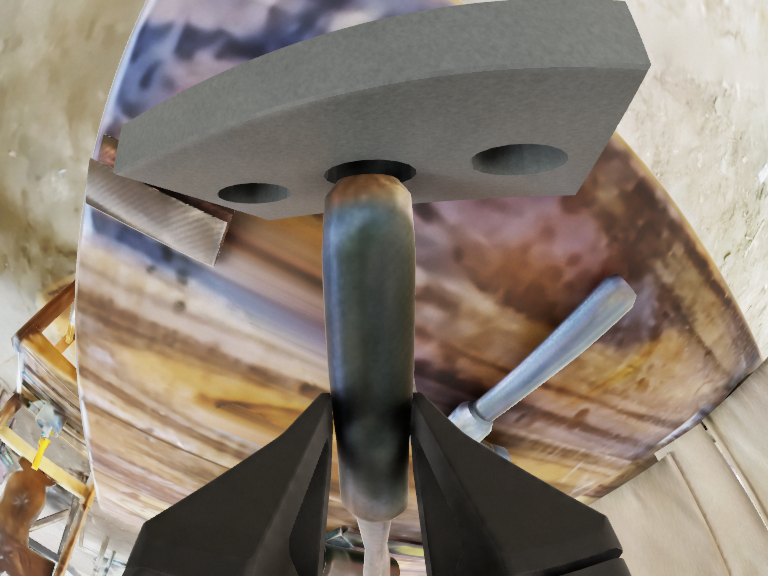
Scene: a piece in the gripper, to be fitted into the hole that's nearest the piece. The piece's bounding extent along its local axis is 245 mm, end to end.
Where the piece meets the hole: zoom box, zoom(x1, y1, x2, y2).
zoom(110, 40, 530, 460)
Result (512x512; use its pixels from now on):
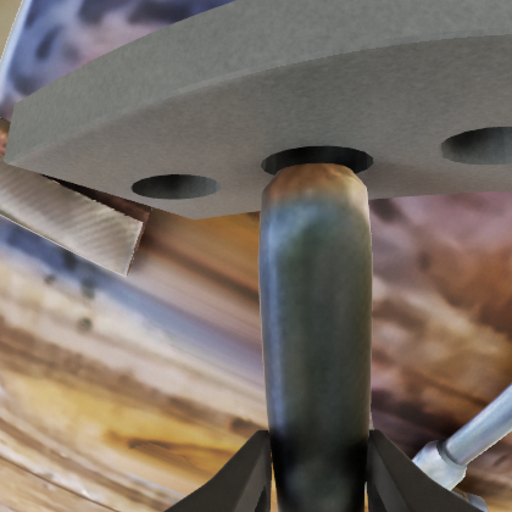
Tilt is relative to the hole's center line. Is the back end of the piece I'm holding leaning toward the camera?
No.
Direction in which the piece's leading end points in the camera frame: [-0.02, -1.00, -0.02]
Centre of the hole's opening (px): [316, 164]
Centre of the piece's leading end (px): [313, 172]
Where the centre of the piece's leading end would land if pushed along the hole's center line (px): [313, 168]
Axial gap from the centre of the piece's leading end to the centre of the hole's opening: 1.0 mm
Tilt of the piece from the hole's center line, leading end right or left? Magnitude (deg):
Left, 0.4 degrees
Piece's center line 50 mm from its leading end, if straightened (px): [315, 373]
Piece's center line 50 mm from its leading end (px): [316, 371]
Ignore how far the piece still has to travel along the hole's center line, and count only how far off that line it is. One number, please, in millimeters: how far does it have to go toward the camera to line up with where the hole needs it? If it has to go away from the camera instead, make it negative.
+3.2 mm
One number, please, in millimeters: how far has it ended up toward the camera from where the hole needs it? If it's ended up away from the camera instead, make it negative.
-3.2 mm
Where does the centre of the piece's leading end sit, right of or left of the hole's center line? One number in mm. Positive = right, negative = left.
-0.7
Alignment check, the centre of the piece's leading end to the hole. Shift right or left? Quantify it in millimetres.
Right, 0.7 mm
